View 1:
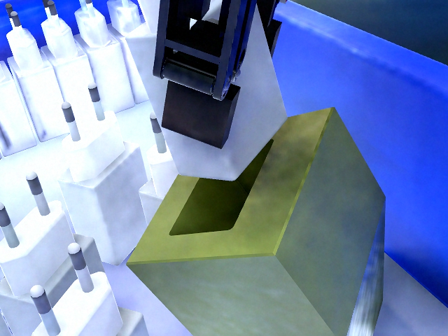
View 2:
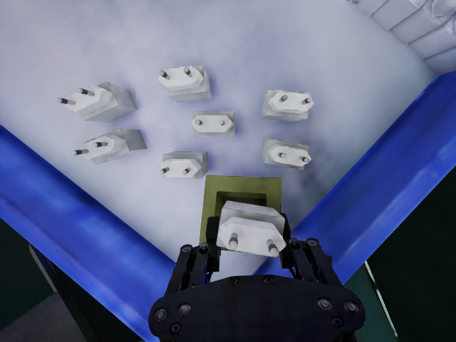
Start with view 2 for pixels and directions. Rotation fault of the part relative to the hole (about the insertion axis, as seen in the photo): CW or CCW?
CW
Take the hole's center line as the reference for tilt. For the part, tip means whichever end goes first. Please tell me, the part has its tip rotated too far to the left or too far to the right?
Too far to the left.
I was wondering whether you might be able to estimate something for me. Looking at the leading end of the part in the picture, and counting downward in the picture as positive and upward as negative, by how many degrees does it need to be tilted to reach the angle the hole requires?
+12°
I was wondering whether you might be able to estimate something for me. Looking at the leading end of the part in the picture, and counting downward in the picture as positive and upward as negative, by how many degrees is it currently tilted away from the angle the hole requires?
-12°
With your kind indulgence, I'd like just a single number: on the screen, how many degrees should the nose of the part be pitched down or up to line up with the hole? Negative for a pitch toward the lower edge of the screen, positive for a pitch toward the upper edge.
-12°
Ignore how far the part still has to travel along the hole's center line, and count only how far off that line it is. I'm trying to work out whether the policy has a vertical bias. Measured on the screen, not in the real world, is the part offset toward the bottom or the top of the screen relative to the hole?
Bottom
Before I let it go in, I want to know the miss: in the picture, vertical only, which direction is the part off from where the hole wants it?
Down
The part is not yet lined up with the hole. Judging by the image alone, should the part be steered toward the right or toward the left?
Toward the left
